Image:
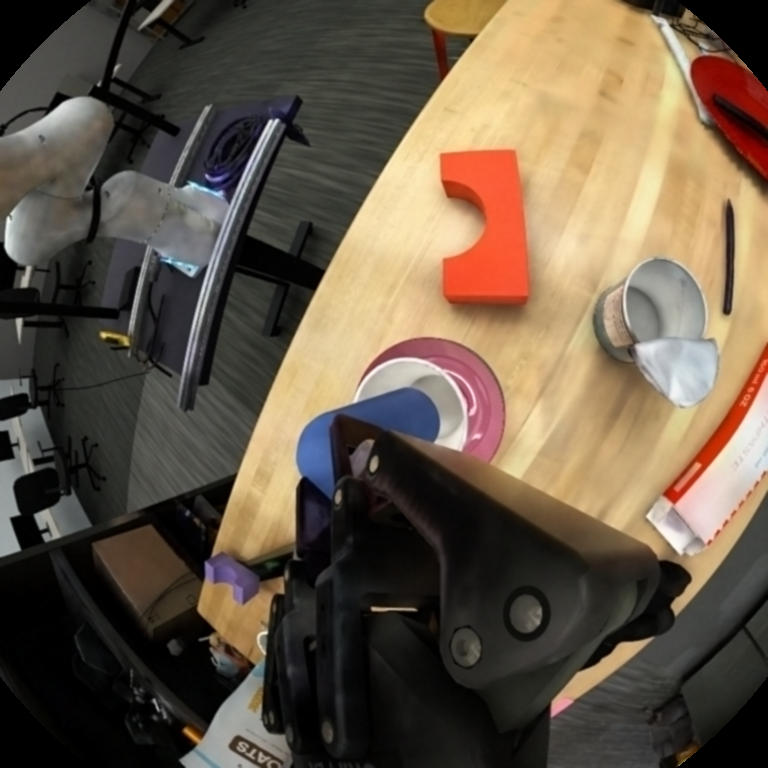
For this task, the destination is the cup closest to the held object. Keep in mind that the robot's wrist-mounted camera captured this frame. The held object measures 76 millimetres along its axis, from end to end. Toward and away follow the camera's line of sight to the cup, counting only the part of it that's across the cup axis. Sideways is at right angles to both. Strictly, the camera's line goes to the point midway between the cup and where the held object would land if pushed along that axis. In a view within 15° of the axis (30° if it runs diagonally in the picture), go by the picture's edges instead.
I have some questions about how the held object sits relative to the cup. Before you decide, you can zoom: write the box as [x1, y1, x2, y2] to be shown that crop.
[330, 270, 550, 490]
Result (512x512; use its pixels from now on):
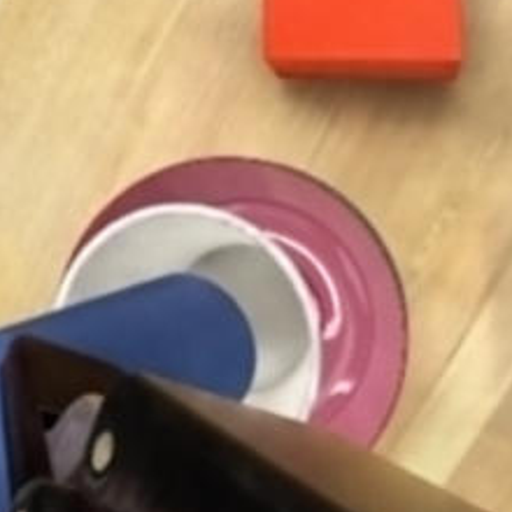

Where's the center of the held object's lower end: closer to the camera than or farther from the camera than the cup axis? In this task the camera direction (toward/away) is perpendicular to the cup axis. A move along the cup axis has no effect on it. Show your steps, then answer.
Leading end at (183, 350), cup at (178, 355)
Gap along the axis ≈ 11.8 mm
Pushed straight in, it lands at (195, 344)
Its miss has a component of 20.2 px closer to the camera
Scale that way ≈ 3.55 px/mm
Offset = 20.2 / 3.55 = 5.7 mm
Final answer: closer

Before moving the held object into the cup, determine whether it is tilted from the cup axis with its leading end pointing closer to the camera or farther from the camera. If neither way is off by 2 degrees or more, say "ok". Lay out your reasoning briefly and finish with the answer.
If it were straight, the held object would be seen about 18° from end-on
It's seen about 26° from end-on
Its rear end leans 26 - 18 = 8° farther from the camera, so its leading end points closer to the camera
Final answer: closer

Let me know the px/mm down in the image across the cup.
3.7

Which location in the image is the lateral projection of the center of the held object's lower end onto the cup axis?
(165, 362)
